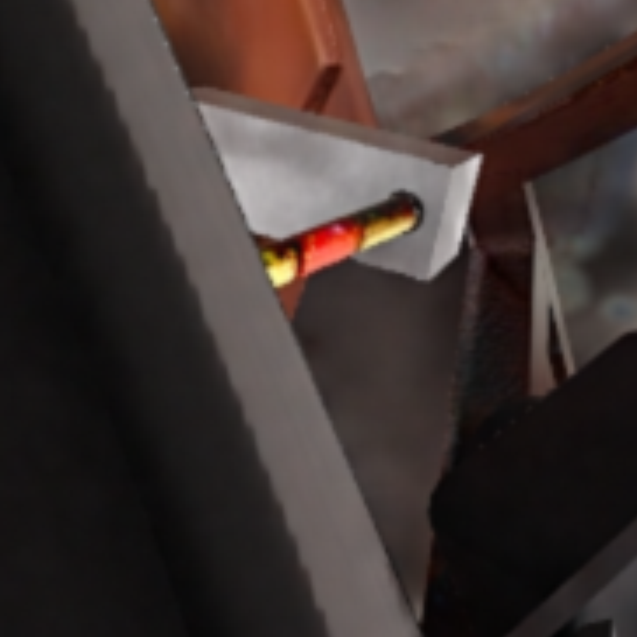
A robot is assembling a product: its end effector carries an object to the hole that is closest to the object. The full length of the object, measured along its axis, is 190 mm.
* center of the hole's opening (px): [402, 212]
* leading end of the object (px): [404, 211]
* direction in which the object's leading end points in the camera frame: [0.61, -0.21, 0.76]

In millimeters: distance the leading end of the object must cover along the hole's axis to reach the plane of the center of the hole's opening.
Unclear from nearly end-on: about 0 to 20 mm. A side view would help.
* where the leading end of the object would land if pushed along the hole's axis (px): [420, 202]

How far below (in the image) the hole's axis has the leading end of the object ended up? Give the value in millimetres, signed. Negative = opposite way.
-2

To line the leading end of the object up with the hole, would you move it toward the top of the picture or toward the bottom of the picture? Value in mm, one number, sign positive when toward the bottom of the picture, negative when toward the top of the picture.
+2

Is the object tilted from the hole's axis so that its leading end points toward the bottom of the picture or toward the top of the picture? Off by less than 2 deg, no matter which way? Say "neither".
up

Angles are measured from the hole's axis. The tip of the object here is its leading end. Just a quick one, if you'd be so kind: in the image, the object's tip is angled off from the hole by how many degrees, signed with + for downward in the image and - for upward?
-7°

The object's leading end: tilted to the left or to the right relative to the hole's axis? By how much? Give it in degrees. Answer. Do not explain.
right, 21 deg

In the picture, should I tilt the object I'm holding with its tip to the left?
Yes
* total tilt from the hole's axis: 22 deg
